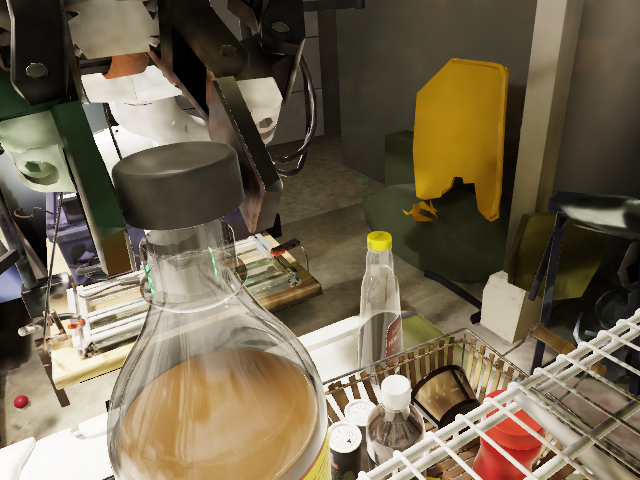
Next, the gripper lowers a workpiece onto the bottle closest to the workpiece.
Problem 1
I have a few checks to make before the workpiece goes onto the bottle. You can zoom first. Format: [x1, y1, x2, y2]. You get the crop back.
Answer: [80, 100, 290, 310]
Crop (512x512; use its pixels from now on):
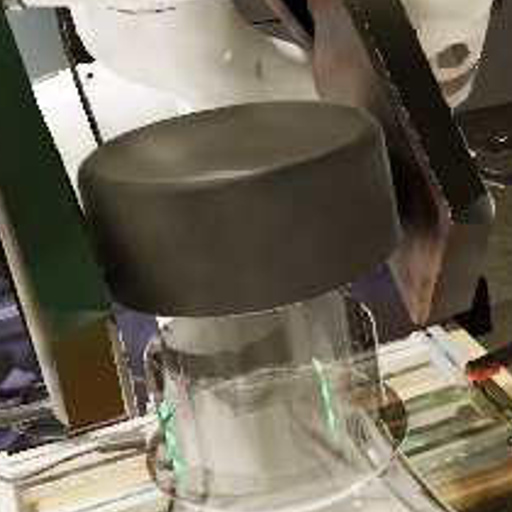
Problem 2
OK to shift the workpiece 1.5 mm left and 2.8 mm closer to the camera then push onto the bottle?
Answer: Not yet. That move goes the wrong way. Shift the workpiece 1.5 mm left and 2.8 mm farther from the camera. Then push it straight on.
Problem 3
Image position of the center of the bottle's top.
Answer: (257, 327)
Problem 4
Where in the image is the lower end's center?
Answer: (257, 256)
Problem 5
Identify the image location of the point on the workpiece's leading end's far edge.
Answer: (246, 211)
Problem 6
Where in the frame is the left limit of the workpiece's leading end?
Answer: (104, 285)
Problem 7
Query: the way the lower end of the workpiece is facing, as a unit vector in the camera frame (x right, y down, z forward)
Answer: [0.08, 0.89, 0.45]
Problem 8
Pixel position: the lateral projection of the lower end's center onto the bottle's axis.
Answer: (240, 249)
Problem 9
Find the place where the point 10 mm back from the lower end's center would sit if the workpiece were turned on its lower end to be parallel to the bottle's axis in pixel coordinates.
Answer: (237, 164)
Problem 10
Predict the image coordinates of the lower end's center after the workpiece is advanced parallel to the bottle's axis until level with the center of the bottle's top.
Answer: (273, 335)
